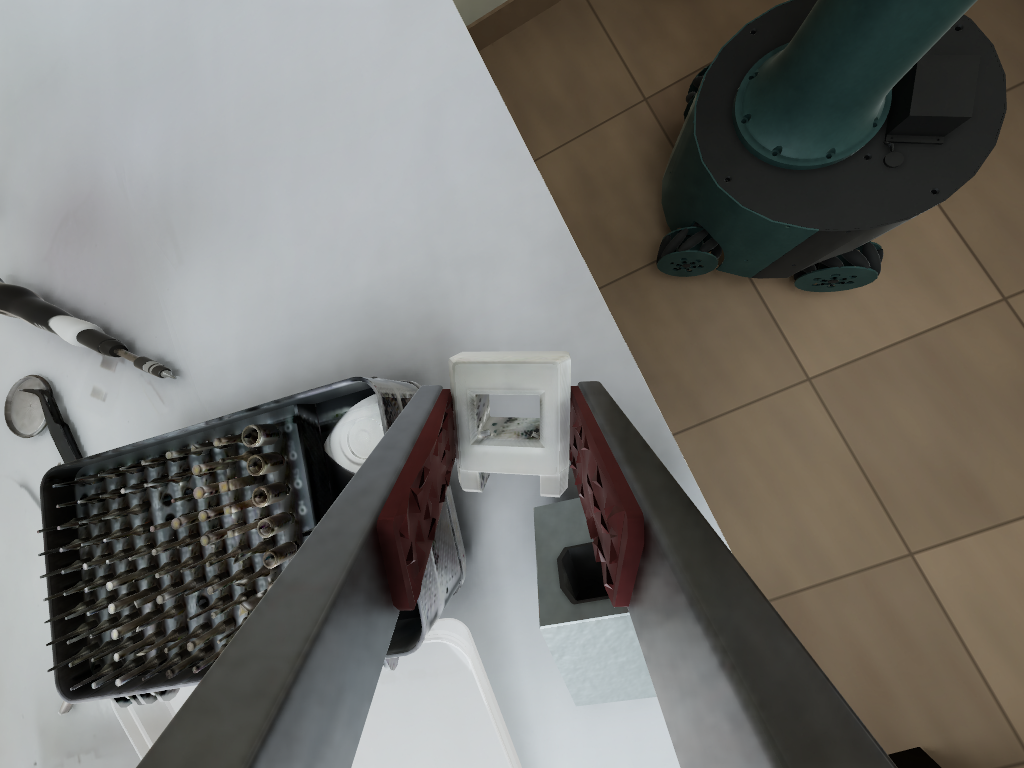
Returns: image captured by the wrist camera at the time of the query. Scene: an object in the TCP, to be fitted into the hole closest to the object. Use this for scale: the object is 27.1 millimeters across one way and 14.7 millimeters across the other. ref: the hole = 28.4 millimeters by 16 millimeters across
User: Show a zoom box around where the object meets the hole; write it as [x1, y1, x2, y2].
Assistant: [300, 340, 720, 760]
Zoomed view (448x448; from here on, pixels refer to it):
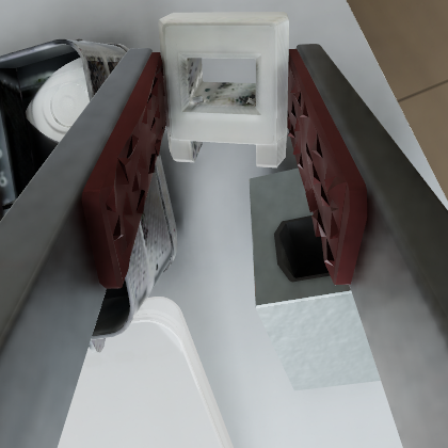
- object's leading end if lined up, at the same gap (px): [302, 135]
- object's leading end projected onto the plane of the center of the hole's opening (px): [267, 254]
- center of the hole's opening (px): [331, 240]
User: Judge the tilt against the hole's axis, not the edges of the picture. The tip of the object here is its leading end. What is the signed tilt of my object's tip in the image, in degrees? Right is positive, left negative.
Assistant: -17°
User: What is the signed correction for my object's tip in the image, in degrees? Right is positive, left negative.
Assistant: 17°
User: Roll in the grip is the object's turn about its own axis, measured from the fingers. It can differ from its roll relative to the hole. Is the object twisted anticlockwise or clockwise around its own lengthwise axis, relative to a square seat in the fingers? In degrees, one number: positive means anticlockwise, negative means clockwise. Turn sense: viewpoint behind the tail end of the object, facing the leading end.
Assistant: -9
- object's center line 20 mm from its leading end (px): [225, 74]
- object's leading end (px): [227, 154]
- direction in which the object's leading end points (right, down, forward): [0.03, 0.97, 0.25]
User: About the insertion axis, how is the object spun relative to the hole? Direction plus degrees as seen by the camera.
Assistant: CW 6°
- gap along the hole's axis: 37.5 mm
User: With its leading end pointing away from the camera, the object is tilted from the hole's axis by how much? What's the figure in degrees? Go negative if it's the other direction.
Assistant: -8
